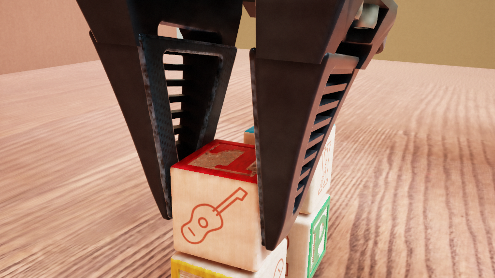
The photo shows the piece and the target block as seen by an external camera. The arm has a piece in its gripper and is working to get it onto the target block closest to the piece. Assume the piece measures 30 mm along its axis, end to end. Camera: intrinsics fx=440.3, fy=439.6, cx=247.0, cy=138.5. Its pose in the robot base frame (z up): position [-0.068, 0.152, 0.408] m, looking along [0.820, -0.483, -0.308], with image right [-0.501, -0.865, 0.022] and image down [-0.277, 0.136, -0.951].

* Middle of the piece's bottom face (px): x=233, y=239
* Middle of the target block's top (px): x=231, y=246
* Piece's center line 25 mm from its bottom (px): x=234, y=171
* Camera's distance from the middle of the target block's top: 15.3 cm
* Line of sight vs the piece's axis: 58°
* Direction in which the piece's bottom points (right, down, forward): [-0.01, 0.95, 0.32]
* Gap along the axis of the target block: 1.9 mm
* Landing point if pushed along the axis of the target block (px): x=233, y=244
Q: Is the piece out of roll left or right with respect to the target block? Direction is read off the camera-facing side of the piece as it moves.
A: Right
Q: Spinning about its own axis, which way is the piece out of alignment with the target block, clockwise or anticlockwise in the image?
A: It's out anticlockwise.
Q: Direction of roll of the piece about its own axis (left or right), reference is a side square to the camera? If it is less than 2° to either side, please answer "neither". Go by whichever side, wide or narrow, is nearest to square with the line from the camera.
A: Left
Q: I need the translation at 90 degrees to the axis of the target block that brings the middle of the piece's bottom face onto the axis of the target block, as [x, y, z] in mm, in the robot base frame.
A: [-0.7, 1.4, 0.0]
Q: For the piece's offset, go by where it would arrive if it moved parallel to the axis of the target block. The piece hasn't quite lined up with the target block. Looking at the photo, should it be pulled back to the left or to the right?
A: It should be pulled back to the left.
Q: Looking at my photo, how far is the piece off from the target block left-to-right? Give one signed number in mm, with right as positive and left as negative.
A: +0.9 mm
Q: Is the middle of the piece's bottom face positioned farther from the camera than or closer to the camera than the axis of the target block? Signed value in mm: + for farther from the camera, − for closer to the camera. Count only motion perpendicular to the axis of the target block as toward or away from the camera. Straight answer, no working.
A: 1.3
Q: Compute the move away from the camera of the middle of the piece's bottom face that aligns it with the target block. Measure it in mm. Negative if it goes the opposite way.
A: -1.3
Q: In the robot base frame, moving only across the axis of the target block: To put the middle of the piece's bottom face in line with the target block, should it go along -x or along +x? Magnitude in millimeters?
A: -x, 0.7 mm
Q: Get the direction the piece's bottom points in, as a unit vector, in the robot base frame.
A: [0.01, -0.01, -1.00]
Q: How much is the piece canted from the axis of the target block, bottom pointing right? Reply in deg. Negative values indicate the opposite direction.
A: 1
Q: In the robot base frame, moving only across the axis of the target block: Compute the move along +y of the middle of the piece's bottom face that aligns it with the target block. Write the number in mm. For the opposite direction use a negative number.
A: 1.4
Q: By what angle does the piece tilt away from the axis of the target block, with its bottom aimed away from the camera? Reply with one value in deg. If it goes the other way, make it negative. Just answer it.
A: 1
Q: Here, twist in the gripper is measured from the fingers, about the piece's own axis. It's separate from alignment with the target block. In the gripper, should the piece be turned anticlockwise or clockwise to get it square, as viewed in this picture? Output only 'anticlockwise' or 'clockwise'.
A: clockwise
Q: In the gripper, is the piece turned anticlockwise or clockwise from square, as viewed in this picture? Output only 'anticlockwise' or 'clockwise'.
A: anticlockwise
